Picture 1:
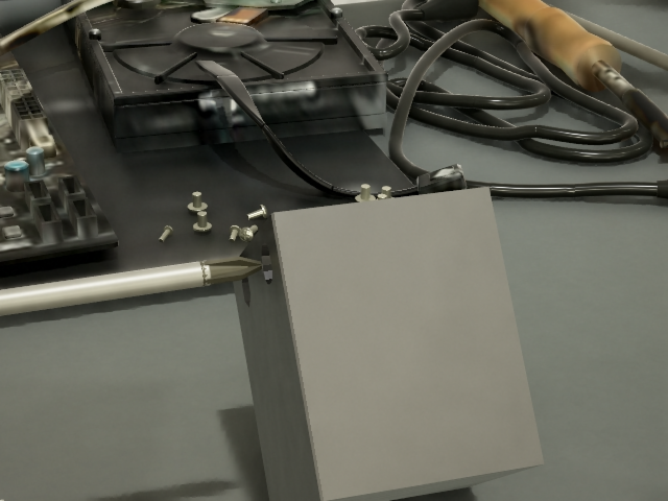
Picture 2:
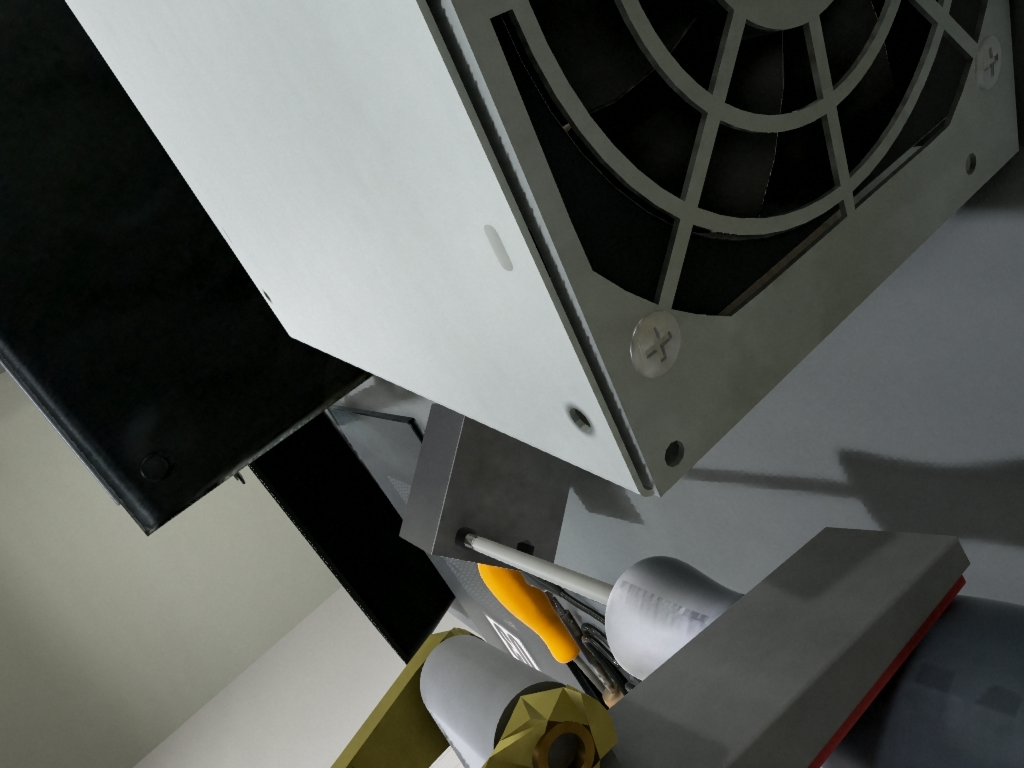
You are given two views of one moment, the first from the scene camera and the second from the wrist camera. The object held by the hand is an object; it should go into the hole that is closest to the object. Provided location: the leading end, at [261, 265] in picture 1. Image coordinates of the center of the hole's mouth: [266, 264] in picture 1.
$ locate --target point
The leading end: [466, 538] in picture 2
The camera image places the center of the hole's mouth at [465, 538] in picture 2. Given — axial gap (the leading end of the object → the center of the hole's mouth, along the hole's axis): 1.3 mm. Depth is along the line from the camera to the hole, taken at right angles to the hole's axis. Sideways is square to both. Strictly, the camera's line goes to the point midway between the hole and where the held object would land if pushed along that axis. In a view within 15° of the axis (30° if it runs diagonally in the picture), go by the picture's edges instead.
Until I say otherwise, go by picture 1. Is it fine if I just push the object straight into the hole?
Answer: Yes. It's lined up and straight, so slide it straight in.
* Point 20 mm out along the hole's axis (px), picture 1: [179, 275]
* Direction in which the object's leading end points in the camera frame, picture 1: [0.96, -0.14, 0.24]
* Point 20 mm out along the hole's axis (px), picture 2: [483, 546]
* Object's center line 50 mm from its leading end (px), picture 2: [519, 559]
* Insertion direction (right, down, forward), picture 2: [-0.40, 0.05, 0.92]
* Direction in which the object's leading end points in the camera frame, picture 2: [-0.42, 0.06, 0.91]
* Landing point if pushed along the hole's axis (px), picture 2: [465, 538]
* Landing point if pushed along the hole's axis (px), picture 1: [267, 264]
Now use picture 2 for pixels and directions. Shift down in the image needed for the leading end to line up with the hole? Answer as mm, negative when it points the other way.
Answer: 0
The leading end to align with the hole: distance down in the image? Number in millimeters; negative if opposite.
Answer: 0
